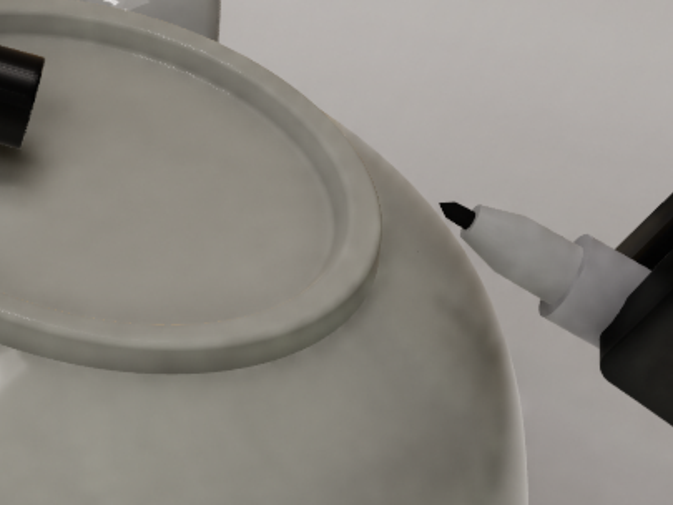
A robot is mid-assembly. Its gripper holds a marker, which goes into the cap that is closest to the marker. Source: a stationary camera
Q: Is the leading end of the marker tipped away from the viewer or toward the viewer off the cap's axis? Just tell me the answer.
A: Toward

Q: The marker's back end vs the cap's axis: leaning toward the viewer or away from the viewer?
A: Away

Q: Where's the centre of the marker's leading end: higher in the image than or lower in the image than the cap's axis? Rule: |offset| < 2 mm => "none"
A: none

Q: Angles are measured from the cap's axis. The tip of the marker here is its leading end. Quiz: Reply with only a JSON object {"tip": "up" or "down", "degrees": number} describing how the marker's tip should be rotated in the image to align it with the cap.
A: {"tip": "down", "degrees": 14}

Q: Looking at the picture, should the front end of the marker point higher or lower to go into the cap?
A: lower
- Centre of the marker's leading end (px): (438, 202)
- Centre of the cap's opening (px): (33, 103)
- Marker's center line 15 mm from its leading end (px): (557, 270)
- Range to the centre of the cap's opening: 71.7 cm
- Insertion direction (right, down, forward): [-0.96, -0.26, 0.02]
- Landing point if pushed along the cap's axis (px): (36, 93)
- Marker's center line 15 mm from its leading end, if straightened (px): (575, 240)
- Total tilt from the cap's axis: 19 deg
